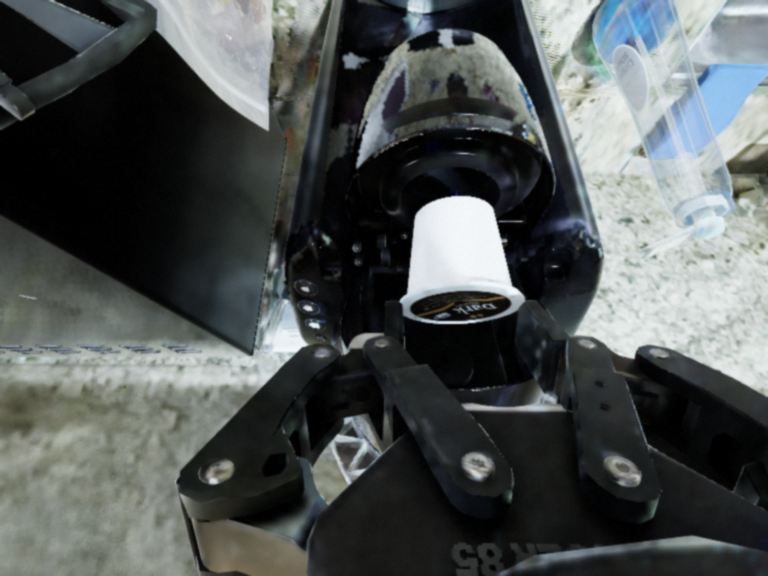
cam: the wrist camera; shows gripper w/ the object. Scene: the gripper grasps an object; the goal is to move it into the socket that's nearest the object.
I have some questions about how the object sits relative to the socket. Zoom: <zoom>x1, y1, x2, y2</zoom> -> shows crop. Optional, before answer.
<zoom>340, 100, 590, 350</zoom>
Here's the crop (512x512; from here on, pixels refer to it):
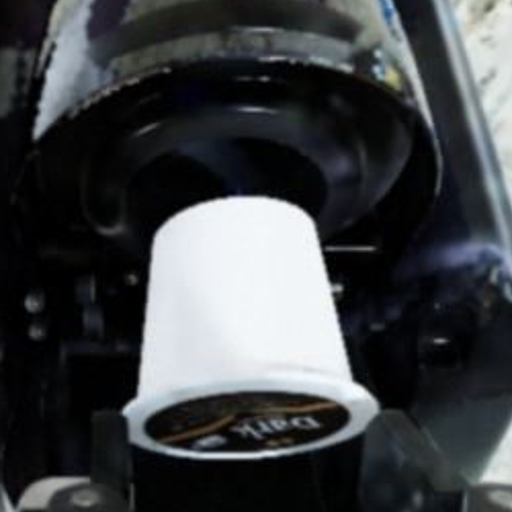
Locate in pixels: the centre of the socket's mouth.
(220, 206)
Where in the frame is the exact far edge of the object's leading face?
(234, 280)
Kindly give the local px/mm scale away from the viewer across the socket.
2.6
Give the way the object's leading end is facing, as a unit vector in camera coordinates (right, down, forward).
[0.00, -0.94, 0.35]
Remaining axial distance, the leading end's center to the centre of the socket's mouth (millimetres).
10 mm
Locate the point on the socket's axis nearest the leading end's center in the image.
(222, 243)
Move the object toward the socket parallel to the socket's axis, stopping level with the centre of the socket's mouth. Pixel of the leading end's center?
(230, 206)
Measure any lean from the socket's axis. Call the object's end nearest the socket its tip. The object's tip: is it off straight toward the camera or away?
Toward, by 3°.
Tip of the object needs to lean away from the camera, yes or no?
Yes
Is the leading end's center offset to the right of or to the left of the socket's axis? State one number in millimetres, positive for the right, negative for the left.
2
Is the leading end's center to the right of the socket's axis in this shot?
yes
